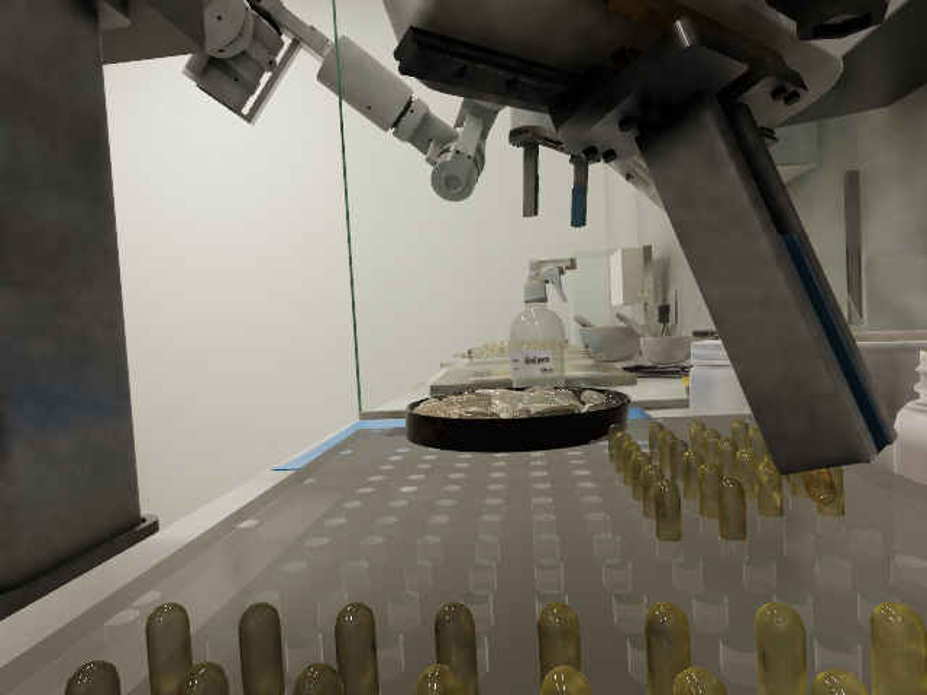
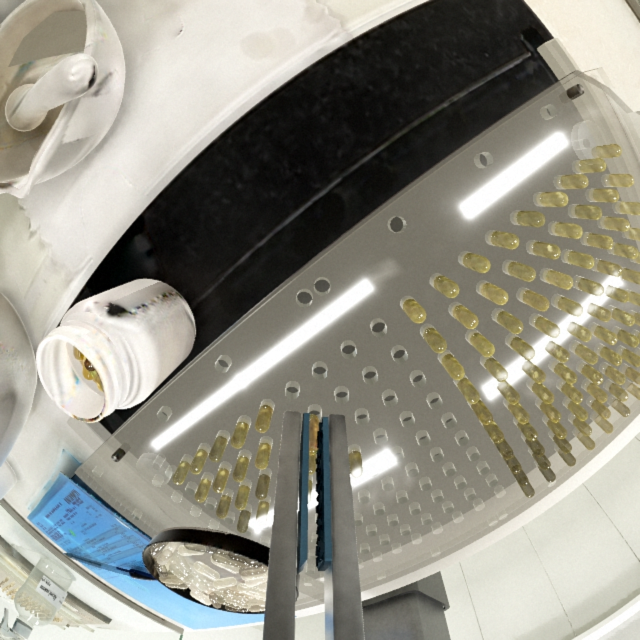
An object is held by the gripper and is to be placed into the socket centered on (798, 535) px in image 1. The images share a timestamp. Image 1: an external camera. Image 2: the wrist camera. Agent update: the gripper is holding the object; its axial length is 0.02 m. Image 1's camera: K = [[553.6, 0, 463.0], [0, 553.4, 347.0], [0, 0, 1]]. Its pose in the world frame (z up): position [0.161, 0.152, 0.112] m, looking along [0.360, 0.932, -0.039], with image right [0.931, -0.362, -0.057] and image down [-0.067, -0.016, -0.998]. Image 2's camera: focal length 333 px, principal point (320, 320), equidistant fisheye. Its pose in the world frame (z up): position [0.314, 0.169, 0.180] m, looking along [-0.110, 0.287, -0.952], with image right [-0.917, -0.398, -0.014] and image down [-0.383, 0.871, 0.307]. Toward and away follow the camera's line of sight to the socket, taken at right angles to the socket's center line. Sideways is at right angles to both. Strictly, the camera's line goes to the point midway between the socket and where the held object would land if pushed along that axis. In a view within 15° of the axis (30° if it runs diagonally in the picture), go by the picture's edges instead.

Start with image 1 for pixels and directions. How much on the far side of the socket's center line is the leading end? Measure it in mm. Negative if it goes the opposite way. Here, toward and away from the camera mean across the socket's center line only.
-0.7
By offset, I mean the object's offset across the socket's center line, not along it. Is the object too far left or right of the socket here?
right
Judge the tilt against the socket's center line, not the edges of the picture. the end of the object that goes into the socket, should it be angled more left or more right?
left
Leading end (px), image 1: (825, 505)
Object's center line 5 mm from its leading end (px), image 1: (819, 484)
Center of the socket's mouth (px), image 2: (314, 416)
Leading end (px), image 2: (312, 415)
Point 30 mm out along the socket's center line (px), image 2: (312, 460)
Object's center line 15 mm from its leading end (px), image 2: (310, 444)
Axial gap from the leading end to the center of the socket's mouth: 8.4 mm
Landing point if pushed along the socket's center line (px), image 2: (312, 405)
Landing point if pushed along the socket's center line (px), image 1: (827, 539)
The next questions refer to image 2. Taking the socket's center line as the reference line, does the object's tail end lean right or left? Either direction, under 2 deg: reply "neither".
neither
